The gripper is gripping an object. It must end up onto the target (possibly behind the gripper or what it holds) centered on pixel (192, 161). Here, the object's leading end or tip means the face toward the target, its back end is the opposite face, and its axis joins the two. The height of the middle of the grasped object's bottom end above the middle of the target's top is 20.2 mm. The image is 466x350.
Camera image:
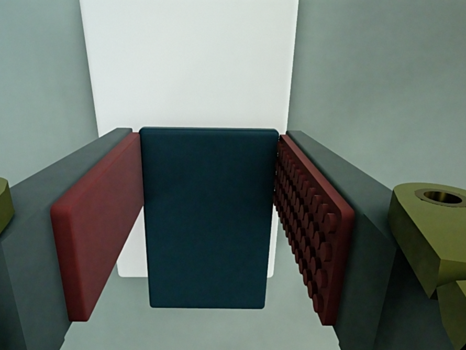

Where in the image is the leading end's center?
(208, 222)
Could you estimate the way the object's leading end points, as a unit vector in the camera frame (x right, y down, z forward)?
[0.00, -0.38, 0.93]
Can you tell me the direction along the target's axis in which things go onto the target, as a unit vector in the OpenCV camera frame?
[0.00, -0.44, 0.90]
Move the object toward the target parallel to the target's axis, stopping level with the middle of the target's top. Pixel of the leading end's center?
(209, 196)
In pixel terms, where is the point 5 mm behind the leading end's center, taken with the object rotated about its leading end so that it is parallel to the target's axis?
(207, 230)
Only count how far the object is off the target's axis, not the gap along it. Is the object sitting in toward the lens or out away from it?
out
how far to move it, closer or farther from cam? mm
closer, 12.9 mm
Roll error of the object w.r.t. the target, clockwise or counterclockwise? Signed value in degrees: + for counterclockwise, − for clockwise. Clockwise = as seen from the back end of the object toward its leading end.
-1
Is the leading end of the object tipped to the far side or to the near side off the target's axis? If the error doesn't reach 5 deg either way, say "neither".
neither
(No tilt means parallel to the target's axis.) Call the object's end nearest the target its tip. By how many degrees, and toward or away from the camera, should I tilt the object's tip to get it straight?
4 degrees, toward the camera.
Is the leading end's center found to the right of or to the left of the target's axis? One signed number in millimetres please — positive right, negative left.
+7.3
